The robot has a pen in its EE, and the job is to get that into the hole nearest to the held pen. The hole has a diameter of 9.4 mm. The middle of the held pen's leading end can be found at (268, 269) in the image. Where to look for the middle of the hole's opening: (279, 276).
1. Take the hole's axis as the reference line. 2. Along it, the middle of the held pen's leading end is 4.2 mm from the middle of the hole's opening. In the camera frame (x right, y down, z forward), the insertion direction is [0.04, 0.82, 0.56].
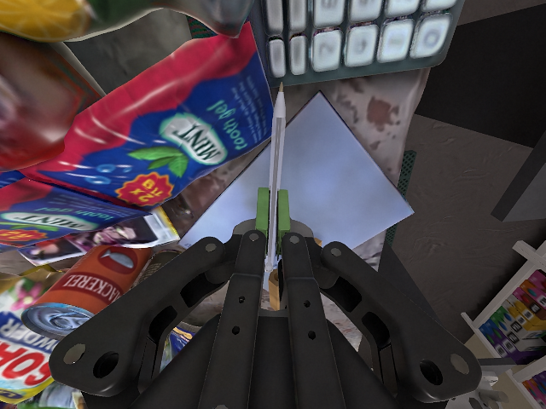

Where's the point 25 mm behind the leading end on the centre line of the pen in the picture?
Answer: (270, 249)
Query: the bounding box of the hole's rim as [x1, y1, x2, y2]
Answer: [273, 271, 284, 281]
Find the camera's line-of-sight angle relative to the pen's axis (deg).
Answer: 37.1
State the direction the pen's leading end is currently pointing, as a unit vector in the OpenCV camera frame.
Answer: [-0.06, 0.83, 0.56]
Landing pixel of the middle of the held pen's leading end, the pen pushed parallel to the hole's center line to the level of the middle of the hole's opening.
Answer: (268, 272)
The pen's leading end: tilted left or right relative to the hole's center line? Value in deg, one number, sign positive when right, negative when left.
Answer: -5.3
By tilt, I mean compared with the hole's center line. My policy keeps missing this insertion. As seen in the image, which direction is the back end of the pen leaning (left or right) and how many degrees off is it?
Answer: Right, 5.3 degrees
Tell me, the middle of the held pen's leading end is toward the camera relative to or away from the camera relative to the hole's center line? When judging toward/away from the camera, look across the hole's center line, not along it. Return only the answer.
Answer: away
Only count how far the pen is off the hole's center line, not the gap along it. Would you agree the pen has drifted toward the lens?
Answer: No
